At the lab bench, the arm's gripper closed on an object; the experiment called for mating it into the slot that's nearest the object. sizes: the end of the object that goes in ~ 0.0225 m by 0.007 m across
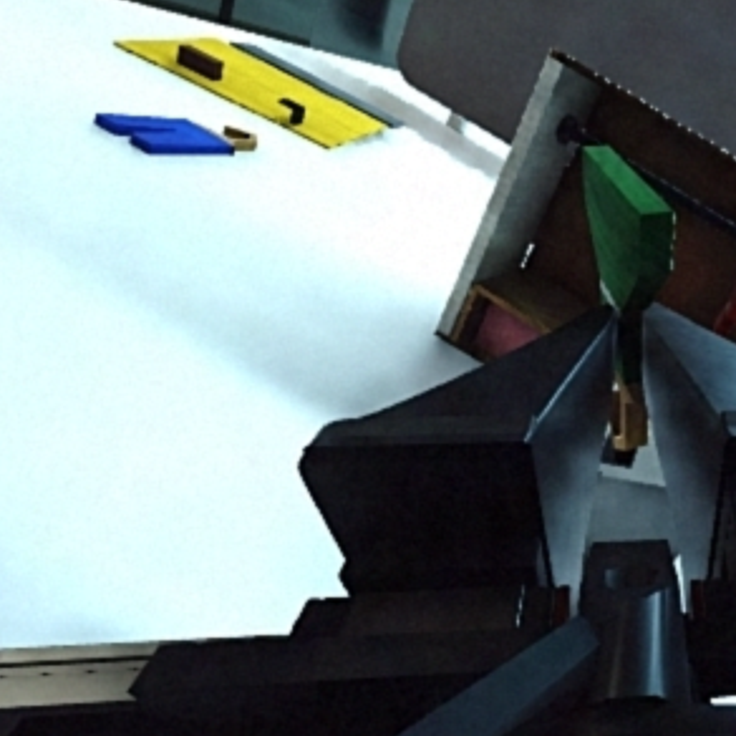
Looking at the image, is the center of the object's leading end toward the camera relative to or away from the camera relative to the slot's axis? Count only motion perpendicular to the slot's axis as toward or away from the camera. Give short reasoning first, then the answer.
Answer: Leading end at [625, 446], slot at [625, 433]
Gap along the axis ≈ 5.8 mm
Pushed straight in, it lands at [625, 459]
Its miss has a component of 25.6 px toward the camera
Scale that way ≈ 2.28 px/mm
Offset = 25.6 / 2.28 = 11.2 mm
Answer: toward
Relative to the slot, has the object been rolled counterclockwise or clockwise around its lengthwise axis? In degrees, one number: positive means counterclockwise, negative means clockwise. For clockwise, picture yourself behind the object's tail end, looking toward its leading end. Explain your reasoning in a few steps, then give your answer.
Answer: Across its leading end, its midline runs from [614, 449] to [636, 443]
Matched to the slot, that would run from [614, 444] to [636, 448]
So it's rolled about 33° counterclockwise
Answer: 33
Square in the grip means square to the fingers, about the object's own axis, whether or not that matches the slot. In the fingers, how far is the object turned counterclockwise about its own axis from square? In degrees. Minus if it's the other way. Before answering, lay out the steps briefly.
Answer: Across its leading end, its midline runs from [614, 449] to [636, 443]
Square in the fingers, that would run from [614, 446] to [636, 446]
So it's rolled about 18° counterclockwise
Answer: 18
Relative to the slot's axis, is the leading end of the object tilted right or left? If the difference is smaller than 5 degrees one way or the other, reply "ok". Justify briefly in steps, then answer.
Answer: Leading end at [625, 446]
50 mm back along its center line: [623, 311]
If it were straight, that would be at [623, 309]
The difference has a component of 0.4 px right
At about 3.93 px/mm, that's 0.4 / 3.93 = 0.1 mm
Its tail end leans asin(0.1 / 50) = 0° that way
Answer: ok
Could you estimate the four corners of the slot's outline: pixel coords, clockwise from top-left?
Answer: [621, 406], [649, 410], [630, 464], [599, 459]
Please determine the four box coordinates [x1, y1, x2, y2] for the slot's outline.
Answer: [599, 406, 649, 464]
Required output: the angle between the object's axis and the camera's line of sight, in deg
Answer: 42 degrees
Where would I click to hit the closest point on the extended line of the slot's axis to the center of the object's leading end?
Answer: [625, 421]
